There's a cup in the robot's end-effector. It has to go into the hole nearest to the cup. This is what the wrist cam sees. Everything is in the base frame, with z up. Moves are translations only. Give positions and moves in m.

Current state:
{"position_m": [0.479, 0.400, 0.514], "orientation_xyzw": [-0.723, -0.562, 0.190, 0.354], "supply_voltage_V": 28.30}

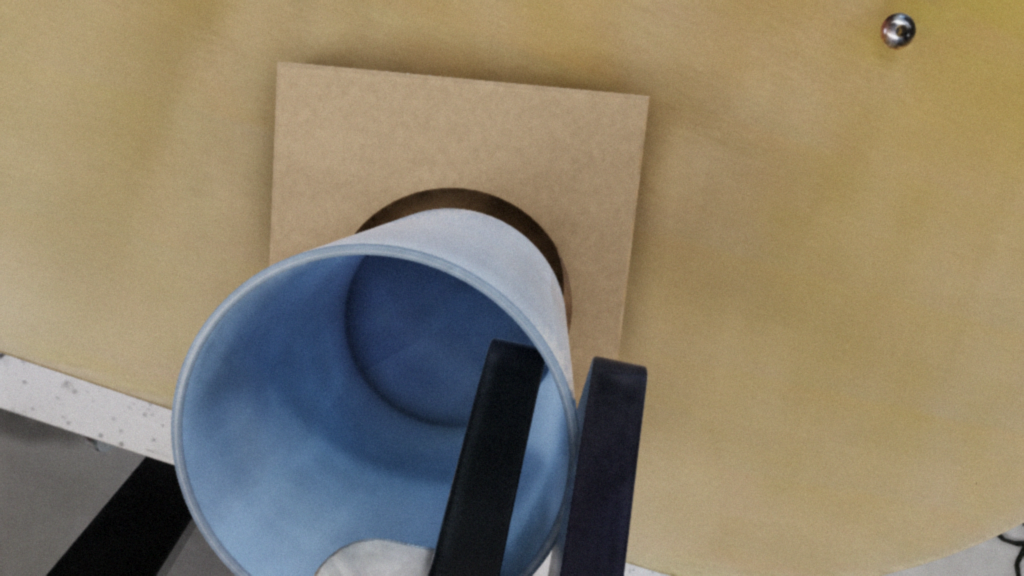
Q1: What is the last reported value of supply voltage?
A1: 28.30 V
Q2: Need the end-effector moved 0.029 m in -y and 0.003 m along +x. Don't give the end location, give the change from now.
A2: [0.003, -0.029, 0.000]
